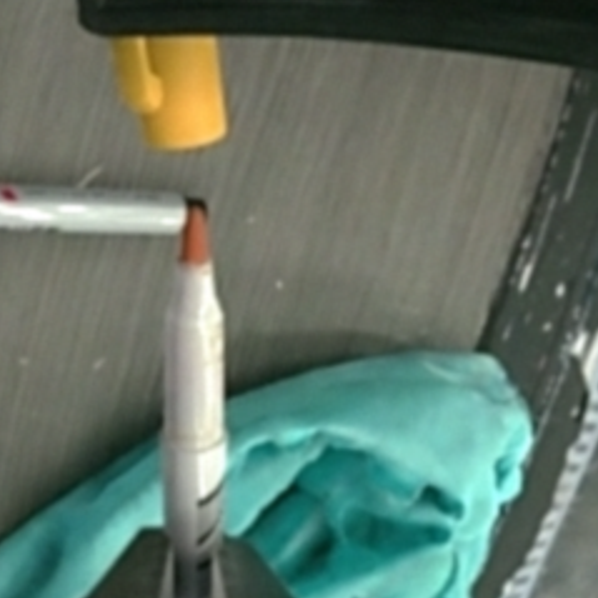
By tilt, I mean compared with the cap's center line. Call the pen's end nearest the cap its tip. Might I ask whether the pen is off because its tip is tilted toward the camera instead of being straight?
Yes
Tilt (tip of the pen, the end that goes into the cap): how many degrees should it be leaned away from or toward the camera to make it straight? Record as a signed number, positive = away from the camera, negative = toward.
2.0°
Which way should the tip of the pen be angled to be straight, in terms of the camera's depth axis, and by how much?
Away from the camera, 2.0°
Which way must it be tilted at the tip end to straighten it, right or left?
left
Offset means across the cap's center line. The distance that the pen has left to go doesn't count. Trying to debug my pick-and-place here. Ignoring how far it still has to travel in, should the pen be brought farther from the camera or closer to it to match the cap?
Farther
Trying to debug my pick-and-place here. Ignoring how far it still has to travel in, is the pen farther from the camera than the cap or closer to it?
Closer
